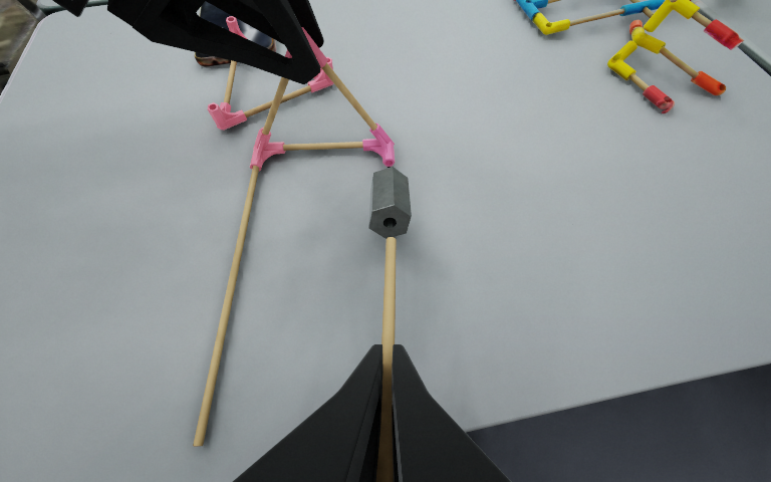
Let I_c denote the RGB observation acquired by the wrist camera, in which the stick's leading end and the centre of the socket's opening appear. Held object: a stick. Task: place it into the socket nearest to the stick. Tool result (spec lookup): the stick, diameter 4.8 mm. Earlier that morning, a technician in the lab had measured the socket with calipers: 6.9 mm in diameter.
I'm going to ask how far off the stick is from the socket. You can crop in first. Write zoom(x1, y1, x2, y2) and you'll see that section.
zoom(320, 190, 430, 300)
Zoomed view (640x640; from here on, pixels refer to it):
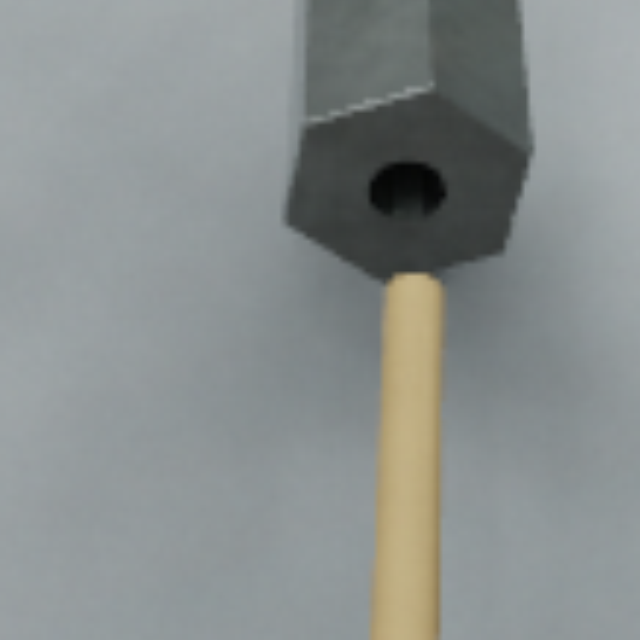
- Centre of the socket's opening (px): (407, 191)
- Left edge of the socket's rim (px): (367, 192)
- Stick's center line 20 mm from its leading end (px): (409, 475)
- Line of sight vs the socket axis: 40.0°
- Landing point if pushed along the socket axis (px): (411, 163)
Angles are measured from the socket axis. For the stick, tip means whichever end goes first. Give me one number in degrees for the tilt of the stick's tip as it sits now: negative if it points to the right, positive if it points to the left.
-1.9°
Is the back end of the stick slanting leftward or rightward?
It slants leftward.
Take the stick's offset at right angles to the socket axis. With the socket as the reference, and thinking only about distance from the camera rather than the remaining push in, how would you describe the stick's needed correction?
Further from the camera
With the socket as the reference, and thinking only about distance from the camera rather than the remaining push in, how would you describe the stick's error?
Closer to the camera than the target
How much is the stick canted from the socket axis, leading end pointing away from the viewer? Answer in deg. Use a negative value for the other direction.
+0.1
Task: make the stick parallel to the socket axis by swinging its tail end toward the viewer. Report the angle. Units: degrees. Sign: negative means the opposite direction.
-0.1
